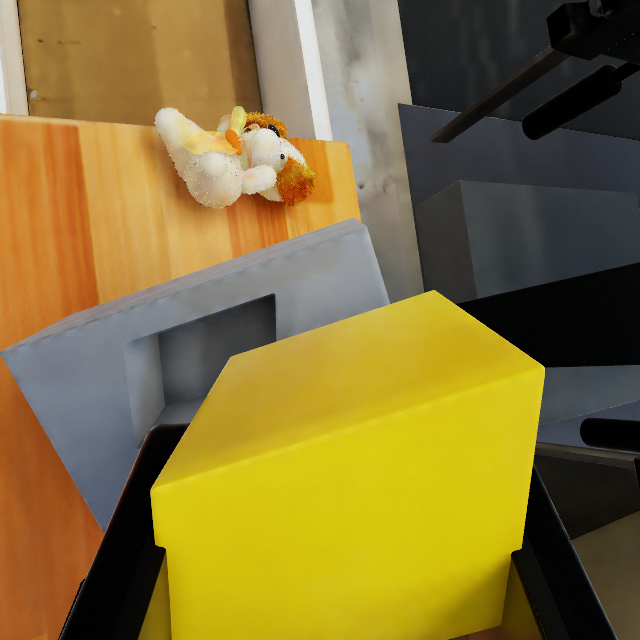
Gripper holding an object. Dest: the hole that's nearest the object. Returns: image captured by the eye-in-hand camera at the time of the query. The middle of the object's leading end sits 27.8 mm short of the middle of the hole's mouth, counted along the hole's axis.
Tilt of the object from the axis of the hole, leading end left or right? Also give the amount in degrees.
right, 1°

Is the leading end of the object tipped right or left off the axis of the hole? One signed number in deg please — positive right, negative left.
1

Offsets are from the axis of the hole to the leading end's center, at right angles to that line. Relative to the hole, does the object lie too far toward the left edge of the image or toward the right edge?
It lies too far toward the right edge.

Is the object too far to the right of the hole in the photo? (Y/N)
Y

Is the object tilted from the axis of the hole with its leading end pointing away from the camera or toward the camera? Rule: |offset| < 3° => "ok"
ok

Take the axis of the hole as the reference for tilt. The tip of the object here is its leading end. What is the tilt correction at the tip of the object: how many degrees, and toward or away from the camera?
2° toward the camera

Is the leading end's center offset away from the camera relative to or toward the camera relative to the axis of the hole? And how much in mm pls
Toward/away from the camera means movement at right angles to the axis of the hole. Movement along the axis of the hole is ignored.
toward, 16.1 mm

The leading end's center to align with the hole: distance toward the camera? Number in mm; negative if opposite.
-16.1

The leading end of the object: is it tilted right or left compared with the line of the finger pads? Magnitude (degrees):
0°

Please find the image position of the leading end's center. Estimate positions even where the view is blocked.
(329, 397)

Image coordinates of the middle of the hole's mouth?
(202, 375)

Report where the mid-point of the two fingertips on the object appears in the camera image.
(332, 462)

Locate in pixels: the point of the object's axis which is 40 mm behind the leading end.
(338, 558)

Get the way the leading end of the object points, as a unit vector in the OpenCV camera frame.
[0.00, -0.24, 0.97]

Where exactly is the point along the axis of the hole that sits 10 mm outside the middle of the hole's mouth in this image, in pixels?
(191, 392)

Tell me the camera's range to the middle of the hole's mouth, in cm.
11.7 cm

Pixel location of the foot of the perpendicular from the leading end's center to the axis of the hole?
(167, 433)

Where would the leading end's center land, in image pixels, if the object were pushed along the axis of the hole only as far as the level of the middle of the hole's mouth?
(325, 347)
